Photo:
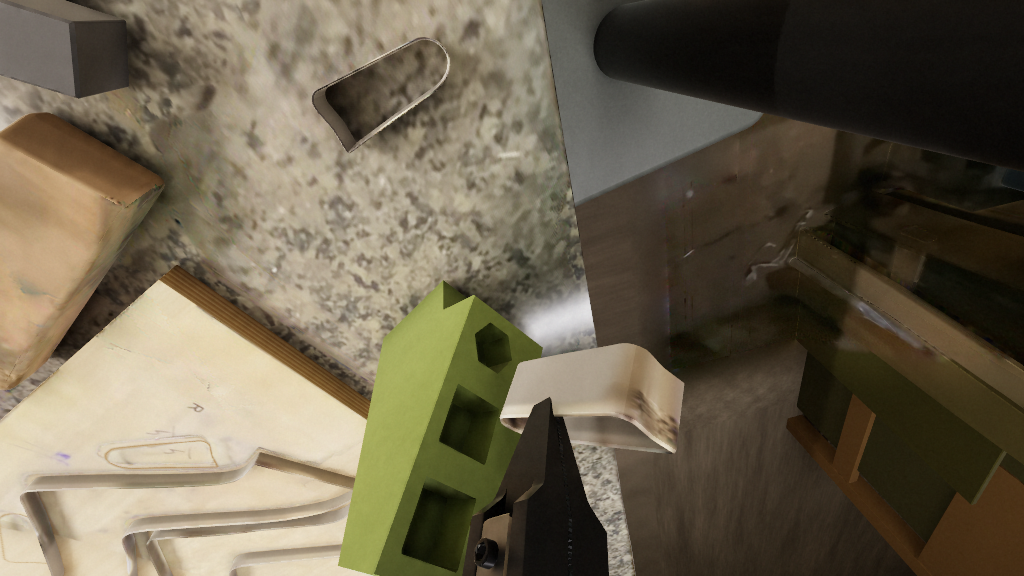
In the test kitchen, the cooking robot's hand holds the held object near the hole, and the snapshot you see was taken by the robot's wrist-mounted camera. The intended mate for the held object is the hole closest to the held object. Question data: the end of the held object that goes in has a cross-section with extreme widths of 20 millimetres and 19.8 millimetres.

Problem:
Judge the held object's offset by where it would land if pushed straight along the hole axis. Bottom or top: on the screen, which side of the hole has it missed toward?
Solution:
top

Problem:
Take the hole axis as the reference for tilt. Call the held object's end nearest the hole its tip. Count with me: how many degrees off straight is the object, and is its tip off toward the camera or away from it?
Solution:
5.5 degrees, away from the camera.

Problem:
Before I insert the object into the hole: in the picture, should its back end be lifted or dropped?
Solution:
Lifted

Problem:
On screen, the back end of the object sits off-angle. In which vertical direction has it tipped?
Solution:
Down
